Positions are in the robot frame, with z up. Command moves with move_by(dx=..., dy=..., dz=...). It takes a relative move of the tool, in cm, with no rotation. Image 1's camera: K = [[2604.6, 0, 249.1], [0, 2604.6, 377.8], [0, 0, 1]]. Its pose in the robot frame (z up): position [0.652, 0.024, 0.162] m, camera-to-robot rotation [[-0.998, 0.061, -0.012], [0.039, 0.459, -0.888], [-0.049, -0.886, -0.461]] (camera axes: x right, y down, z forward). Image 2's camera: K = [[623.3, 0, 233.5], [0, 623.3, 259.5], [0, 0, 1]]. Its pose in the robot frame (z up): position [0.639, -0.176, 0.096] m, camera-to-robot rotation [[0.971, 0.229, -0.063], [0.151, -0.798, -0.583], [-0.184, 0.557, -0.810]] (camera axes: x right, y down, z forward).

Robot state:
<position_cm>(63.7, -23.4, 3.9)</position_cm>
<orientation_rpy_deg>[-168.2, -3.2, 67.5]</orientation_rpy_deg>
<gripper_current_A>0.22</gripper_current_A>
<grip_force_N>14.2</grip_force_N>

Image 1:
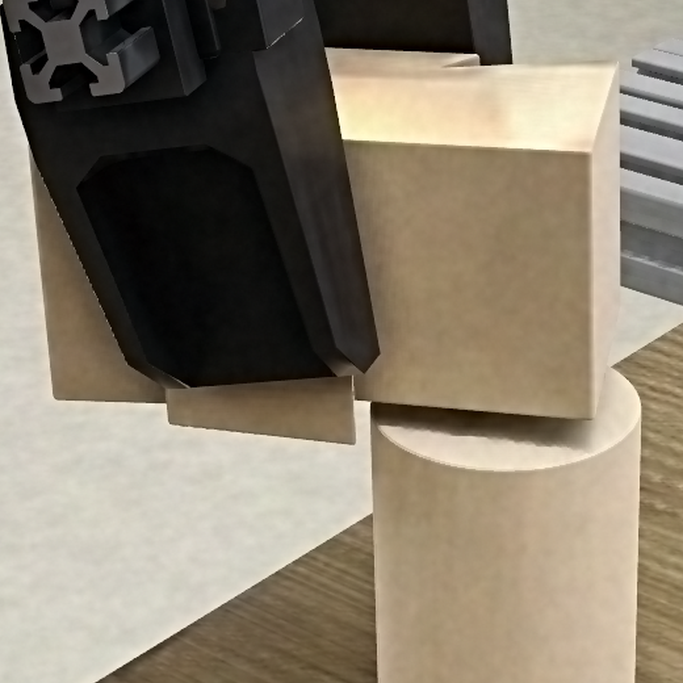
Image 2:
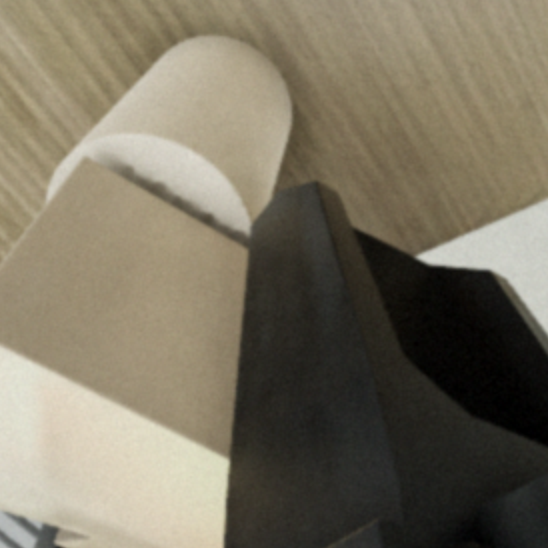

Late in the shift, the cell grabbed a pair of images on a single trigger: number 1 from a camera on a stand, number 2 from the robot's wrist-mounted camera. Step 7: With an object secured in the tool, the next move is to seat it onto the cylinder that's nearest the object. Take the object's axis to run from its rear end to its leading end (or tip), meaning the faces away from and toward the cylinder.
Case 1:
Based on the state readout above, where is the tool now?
(63.7, -23.4, 3.9)
